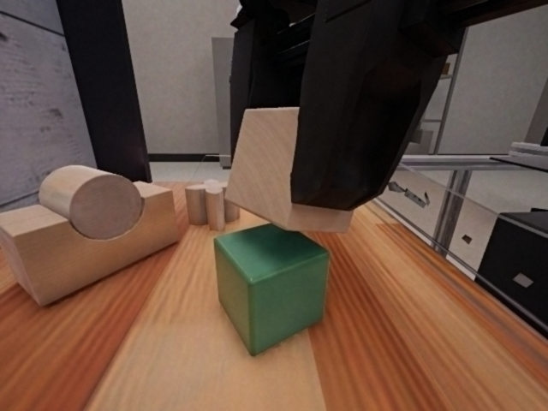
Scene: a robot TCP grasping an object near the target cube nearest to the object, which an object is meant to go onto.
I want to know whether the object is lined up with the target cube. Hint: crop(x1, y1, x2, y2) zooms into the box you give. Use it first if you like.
crop(150, 140, 420, 410)
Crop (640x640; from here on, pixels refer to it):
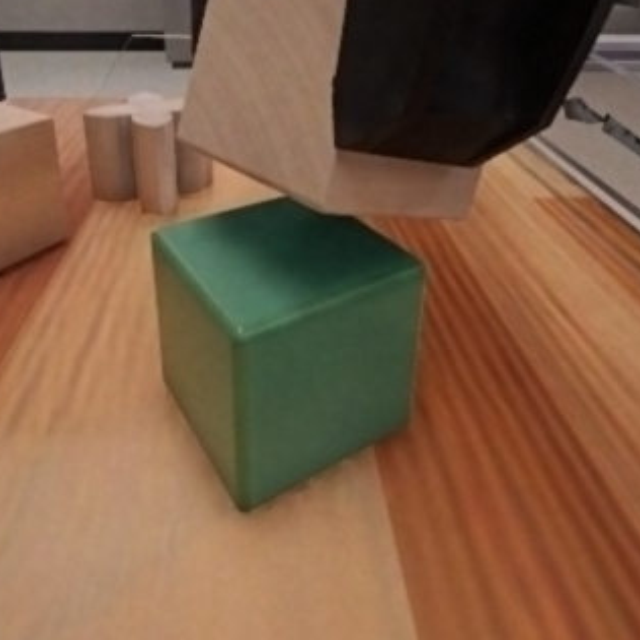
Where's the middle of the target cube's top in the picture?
(282, 243)
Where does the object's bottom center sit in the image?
(319, 182)
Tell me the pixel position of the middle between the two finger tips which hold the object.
(333, 117)
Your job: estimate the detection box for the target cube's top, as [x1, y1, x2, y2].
[146, 185, 432, 336]
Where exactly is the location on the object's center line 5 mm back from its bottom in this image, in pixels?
(328, 146)
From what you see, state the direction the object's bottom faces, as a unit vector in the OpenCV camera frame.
[-0.25, 0.96, 0.12]
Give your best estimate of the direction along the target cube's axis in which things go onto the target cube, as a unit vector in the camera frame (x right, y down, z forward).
[-0.01, 0.93, 0.36]
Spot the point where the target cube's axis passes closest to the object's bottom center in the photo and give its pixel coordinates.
(282, 186)
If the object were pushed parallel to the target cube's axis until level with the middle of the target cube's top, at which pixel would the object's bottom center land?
(317, 239)
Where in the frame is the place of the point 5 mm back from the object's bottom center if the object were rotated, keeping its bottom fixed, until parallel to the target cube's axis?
(320, 147)
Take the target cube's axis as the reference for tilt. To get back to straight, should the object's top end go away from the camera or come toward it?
Toward
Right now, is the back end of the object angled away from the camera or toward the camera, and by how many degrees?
Away from the camera, 14 degrees
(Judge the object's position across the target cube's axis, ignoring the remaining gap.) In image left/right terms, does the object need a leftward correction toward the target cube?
Yes
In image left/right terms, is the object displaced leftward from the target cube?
No
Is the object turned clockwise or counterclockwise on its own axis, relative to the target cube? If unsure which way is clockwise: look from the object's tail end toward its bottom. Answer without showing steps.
Counterclockwise
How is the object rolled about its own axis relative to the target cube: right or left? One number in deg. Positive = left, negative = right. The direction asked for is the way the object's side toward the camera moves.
-8
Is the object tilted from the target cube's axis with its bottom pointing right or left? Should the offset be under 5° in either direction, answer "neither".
Left
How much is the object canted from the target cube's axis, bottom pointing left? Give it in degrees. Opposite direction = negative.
14
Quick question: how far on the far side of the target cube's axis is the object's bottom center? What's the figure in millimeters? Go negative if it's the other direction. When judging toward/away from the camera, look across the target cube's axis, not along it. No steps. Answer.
2
